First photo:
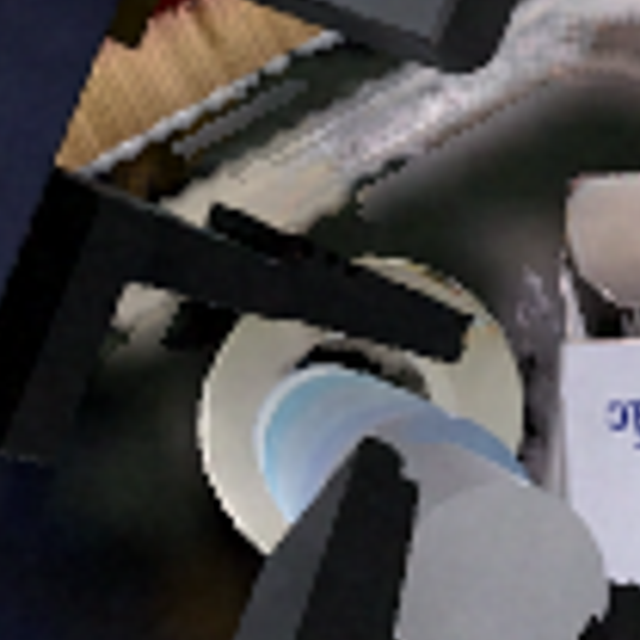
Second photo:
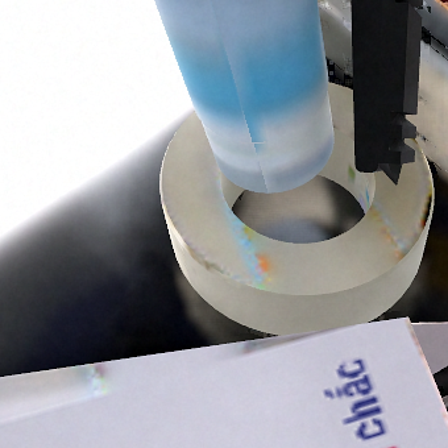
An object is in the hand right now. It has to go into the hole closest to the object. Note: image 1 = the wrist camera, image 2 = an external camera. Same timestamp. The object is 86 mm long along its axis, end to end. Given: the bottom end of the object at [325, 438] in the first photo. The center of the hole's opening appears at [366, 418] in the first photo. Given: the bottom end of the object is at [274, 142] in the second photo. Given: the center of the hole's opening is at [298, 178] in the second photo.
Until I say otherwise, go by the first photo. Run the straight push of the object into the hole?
No. Tilt the object's back end 7° up in the image, pivoting on its leading end. Shift the object 6.4 mm right and 2.9 mm up in the image. Then slide it straight in.
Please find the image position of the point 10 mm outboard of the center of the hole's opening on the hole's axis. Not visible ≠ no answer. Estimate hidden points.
[377, 418]
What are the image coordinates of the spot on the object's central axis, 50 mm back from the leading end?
[398, 503]
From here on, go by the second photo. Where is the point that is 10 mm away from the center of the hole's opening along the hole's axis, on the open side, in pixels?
[297, 142]
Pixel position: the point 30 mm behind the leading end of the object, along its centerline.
[243, 19]
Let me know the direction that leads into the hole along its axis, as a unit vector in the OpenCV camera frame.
[-0.06, 0.45, 0.89]
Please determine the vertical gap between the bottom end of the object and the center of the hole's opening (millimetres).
2.9 mm
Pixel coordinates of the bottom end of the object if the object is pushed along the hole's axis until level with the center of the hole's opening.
[274, 152]
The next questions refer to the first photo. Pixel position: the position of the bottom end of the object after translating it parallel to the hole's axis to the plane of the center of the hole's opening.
[323, 438]
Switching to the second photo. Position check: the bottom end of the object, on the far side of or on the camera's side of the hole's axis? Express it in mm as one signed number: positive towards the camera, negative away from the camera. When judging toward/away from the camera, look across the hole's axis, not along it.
-5.8
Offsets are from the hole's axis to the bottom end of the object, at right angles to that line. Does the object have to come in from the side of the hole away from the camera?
Yes
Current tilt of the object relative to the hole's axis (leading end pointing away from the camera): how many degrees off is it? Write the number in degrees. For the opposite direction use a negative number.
2
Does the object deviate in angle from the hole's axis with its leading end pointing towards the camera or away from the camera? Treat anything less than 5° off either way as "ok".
ok
